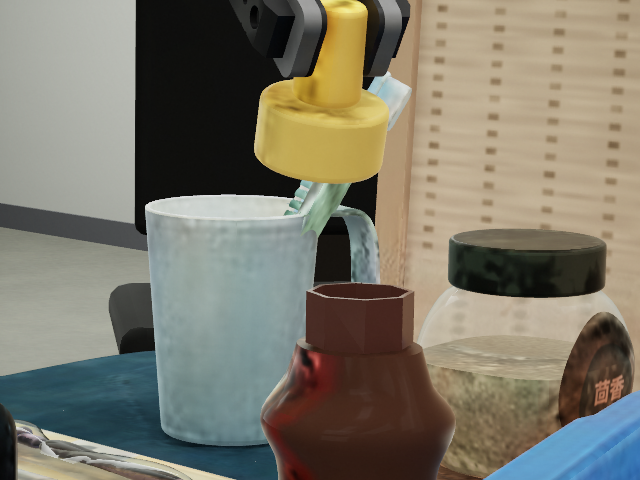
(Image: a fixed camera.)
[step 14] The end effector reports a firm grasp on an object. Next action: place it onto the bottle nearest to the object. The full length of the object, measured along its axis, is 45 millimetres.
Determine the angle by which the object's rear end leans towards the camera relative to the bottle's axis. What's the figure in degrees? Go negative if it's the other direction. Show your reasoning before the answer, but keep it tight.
If it were straight, the object would be seen about 84° from end-on
It's seen about 70° from end-on
Its rear end leans 84 - 70 = 14° nearer to the camera, so its bottom points further from the camera
=> 14
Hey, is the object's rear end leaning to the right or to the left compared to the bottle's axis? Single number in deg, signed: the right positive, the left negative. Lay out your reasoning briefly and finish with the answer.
Bottom at [317, 161]
30 mm back along its center line: [331, 57]
If it were straight, that would be at [319, 52]
The difference has a component of 12.2 px to the right
At about 3.69 px/mm, that's 12.2 / 3.69 = 3.3 mm
Its rear end leans asin(3.3 / 30) = 6° that way, so its bottom points to the left
=> 6
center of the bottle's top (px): [360, 290]
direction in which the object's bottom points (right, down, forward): [-0.12, 0.92, 0.38]
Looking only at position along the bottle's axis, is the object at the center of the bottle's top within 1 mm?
no
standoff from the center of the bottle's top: 35.9 mm
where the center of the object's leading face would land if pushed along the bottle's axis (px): [315, 290]
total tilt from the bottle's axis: 15°
